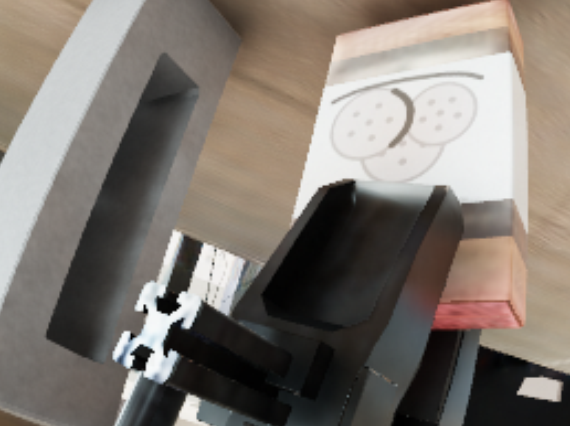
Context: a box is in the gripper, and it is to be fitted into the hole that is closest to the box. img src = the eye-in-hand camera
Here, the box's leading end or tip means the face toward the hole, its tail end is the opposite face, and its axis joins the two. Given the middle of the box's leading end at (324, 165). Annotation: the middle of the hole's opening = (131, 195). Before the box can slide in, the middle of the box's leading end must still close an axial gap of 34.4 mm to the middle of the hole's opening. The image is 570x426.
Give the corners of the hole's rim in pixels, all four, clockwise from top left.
(162, 49), (201, 89), (104, 366), (43, 338)
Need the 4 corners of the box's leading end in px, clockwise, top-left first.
(337, 32), (361, 70), (308, 328), (270, 302)
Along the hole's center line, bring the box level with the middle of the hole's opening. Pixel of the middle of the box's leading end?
(214, 179)
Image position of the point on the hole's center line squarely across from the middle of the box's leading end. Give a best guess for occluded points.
(247, 181)
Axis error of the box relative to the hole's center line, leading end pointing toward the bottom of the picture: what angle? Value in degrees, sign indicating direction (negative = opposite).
0
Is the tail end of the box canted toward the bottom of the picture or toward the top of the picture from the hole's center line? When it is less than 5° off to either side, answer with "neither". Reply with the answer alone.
neither
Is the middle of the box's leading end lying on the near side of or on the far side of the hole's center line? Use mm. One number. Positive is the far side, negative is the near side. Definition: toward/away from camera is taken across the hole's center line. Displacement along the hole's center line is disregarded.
30.4
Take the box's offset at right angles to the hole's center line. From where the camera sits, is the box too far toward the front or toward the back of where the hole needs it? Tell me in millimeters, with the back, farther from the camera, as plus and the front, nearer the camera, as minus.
+30.4 mm
